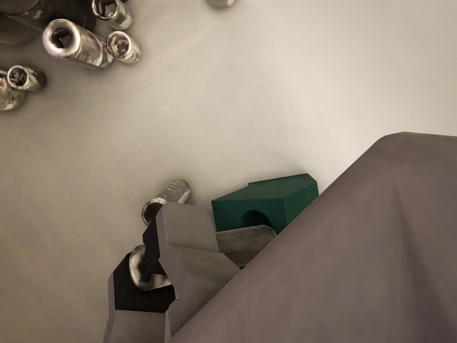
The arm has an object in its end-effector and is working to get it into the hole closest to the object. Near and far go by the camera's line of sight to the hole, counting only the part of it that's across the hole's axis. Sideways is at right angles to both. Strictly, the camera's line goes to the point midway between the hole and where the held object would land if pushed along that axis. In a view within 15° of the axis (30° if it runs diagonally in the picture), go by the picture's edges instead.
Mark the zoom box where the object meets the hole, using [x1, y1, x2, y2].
[180, 130, 330, 280]
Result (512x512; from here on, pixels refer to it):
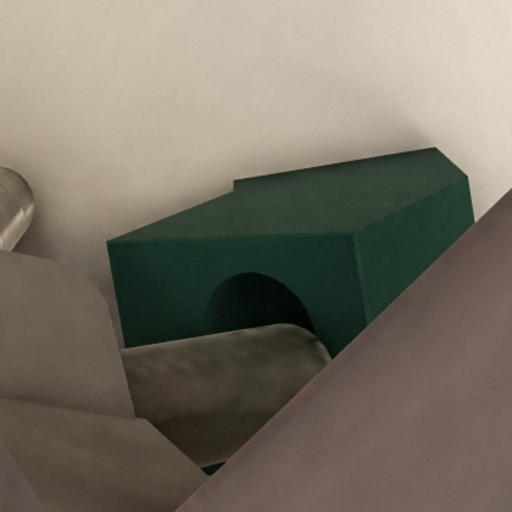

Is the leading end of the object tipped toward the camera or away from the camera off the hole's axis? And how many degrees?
toward, 2°

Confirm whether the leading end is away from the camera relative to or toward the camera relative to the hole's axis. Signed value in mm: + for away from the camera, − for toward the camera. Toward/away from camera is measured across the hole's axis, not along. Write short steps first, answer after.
Leading end at [294, 381], hole at [259, 337]
Gap along the axis ≈ 2.8 mm
Pushed straight in, it lands at [305, 374]
Its miss has a component of 21.4 px toward the camera
Scale that way ≈ 6.32 px/mm
Offset = 21.4 / 6.32 = 3.4 mm
=> -3.4

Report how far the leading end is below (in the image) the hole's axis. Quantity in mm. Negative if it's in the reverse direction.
6.9

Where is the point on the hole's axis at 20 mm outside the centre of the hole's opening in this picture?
[168, 387]

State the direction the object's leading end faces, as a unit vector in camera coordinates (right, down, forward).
[0.69, -0.02, 0.72]

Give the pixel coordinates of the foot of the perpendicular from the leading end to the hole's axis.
[247, 344]
